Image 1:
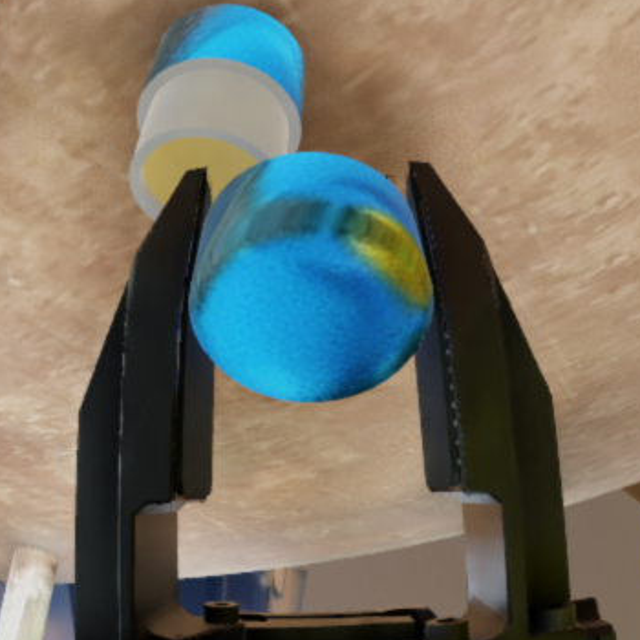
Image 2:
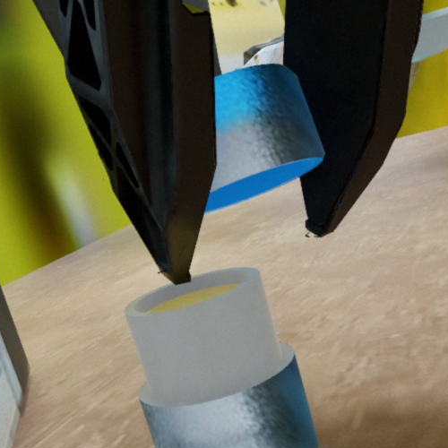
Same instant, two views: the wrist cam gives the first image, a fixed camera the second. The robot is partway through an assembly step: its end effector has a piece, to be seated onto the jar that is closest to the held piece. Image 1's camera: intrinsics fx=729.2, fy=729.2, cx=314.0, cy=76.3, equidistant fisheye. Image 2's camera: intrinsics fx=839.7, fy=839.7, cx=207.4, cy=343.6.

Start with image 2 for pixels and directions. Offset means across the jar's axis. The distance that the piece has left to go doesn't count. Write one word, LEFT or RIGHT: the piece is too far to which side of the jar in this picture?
RIGHT
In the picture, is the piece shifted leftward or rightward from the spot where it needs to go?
It's shifted rightward.
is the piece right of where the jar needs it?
yes
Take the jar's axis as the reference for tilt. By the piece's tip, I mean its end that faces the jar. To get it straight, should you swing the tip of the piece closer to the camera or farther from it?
farther
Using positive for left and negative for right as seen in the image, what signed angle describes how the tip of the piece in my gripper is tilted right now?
-4°
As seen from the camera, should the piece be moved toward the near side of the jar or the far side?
near
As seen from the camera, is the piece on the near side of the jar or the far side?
far
